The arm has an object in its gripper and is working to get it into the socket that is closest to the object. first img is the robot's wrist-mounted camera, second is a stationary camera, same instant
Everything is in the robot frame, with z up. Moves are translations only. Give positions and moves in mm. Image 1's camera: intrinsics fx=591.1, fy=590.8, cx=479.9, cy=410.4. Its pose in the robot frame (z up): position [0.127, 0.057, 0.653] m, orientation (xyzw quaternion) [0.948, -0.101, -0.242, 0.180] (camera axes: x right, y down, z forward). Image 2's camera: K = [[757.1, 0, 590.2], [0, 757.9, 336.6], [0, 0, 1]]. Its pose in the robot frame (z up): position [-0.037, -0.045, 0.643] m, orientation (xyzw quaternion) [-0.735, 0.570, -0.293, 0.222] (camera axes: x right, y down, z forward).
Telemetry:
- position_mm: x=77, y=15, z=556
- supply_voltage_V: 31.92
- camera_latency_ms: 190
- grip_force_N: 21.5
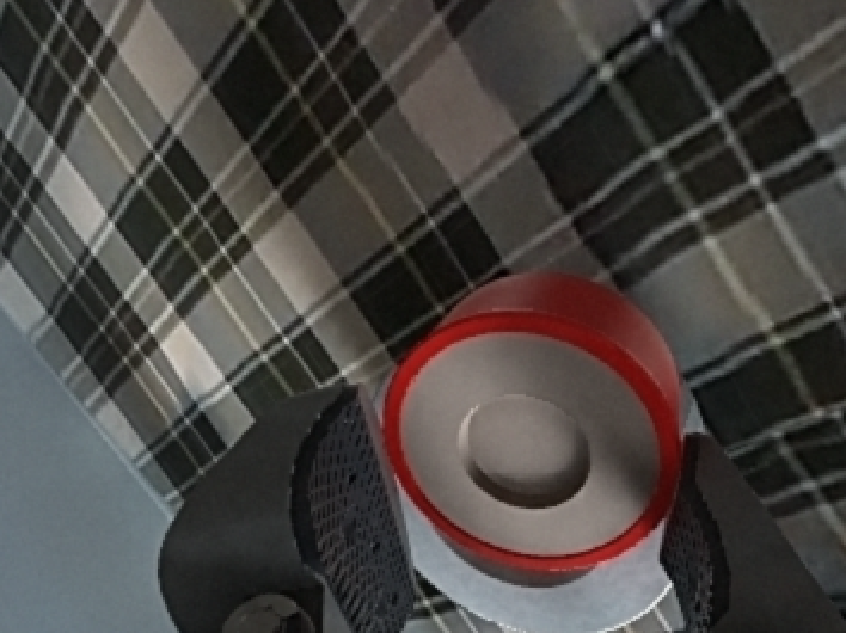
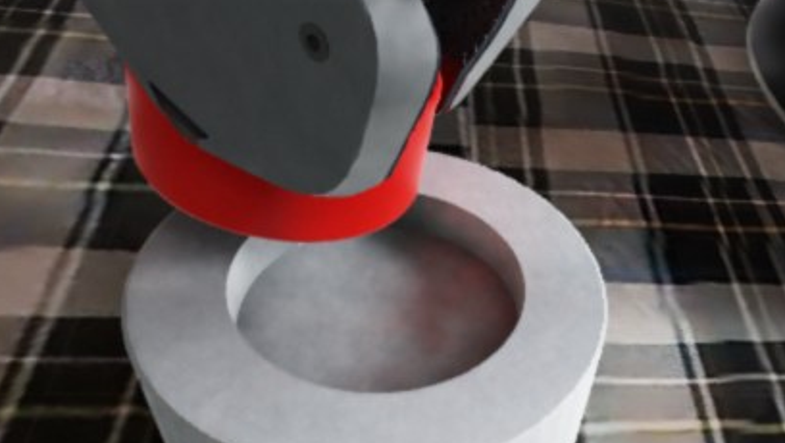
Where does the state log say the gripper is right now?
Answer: x=77, y=15, z=556
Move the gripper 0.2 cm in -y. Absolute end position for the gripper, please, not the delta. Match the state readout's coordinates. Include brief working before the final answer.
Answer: Now at x=77, y=15, z=556
Move by x=0, y=-2, z=0
x: 77 + 0 = 77
y: 15 - 2 = 13
z: 556 + 0 = 556
Answer: x=77, y=13, z=556
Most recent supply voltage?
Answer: 31.92 V
